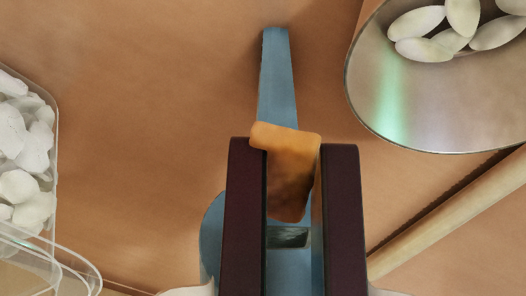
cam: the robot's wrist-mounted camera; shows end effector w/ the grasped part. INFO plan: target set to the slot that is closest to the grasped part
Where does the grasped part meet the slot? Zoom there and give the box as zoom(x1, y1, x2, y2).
zoom(120, 36, 380, 296)
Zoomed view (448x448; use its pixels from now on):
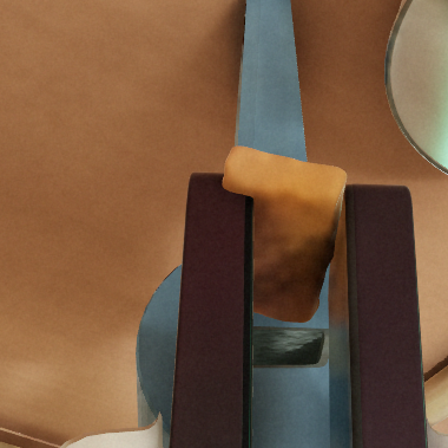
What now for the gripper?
Tilt the grasped part's rear end 4° to the far side, pivoting on its leading end. Shift the grasped part 1.8 mm right and 2.4 mm to the far side. Then guide it straight in.
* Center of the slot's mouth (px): (276, 347)
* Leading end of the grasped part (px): (269, 307)
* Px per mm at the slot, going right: 7.5
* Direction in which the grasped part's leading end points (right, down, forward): [-0.04, 0.55, 0.83]
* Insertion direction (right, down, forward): [-0.07, 0.61, 0.79]
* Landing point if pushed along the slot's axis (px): (260, 361)
